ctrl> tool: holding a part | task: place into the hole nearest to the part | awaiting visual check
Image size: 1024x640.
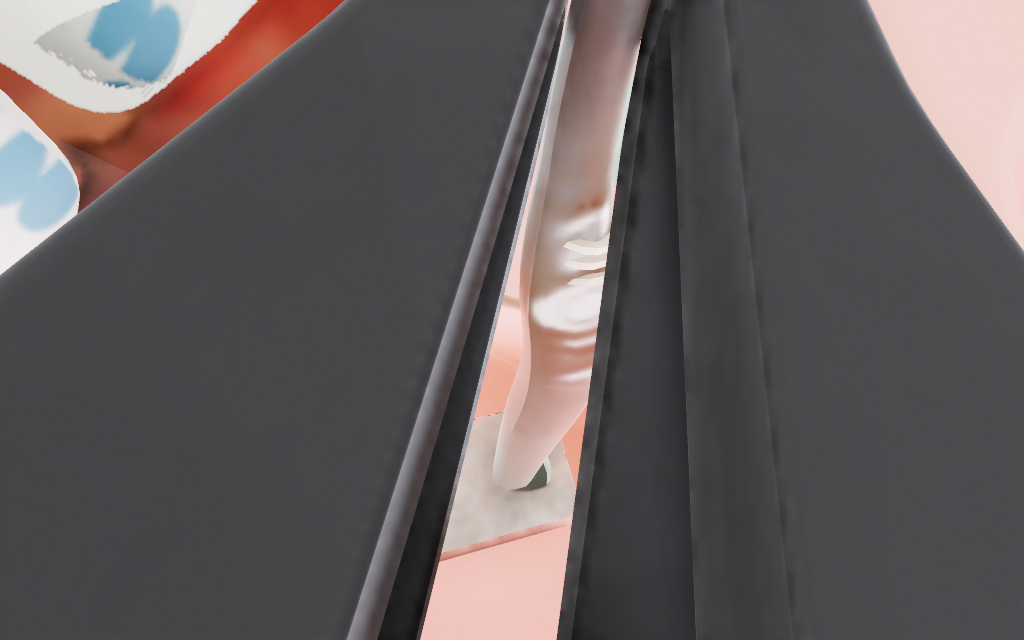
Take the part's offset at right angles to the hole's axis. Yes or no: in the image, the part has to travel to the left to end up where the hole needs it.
No

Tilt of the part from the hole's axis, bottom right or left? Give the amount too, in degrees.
1° left

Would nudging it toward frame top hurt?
No

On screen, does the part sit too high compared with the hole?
No

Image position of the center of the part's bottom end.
(512, 472)

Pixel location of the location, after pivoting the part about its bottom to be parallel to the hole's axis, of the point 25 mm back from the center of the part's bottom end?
(517, 454)

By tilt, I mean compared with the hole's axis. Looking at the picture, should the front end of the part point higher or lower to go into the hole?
higher

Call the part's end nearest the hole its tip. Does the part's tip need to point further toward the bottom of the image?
No

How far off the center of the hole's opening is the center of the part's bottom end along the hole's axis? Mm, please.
Hard to tell from nearly end-on: probably 0 to 13 mm. A side view would help.

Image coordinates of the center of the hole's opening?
(526, 469)

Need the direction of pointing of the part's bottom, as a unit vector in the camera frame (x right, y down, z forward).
[-0.07, 0.36, 0.93]

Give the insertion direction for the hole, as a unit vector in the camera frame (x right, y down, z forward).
[-0.04, 0.29, 0.96]

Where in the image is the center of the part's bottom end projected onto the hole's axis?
(527, 465)

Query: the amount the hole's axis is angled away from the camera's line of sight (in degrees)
9

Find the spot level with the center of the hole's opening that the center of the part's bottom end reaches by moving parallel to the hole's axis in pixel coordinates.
(511, 476)
